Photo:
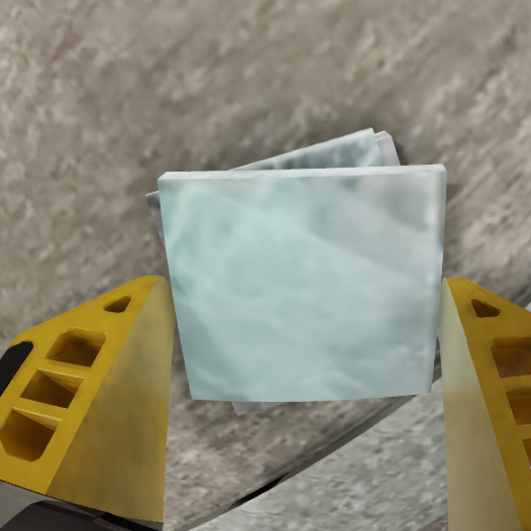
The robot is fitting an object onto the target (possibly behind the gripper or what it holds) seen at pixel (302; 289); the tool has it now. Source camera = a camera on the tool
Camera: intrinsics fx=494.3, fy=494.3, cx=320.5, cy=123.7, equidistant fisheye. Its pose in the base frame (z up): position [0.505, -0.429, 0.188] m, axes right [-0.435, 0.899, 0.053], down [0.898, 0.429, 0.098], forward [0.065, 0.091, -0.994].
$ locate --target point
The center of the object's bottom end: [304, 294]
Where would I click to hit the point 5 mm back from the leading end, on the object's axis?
[302, 305]
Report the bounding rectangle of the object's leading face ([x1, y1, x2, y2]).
[161, 164, 442, 388]
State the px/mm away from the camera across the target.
3.3
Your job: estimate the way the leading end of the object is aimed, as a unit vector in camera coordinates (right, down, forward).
[0.05, -0.20, 0.98]
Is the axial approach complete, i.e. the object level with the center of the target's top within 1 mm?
no
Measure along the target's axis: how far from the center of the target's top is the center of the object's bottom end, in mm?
11.7 mm
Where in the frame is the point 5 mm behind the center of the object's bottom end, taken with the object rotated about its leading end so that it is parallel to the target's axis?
[304, 303]
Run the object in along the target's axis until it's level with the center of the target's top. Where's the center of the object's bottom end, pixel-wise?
[303, 276]
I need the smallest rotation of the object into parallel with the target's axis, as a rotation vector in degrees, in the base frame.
[-3, -8, 0]
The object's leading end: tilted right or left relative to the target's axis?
right
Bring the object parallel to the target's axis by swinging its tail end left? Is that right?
no
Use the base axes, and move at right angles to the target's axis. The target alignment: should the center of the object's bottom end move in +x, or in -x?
+x
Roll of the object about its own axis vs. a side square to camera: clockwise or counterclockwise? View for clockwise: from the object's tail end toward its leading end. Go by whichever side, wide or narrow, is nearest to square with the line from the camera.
counterclockwise
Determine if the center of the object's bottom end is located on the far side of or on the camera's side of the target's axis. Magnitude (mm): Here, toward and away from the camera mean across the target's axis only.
camera's side, 3.7 mm
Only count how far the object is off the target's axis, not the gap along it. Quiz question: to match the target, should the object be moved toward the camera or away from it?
Away from it
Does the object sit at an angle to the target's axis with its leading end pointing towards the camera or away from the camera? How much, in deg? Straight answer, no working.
towards, 5.5°
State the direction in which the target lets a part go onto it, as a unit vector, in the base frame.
[0.00, 0.00, -1.00]
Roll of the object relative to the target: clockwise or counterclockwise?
clockwise
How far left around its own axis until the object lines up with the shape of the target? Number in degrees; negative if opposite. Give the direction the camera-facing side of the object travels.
14.8
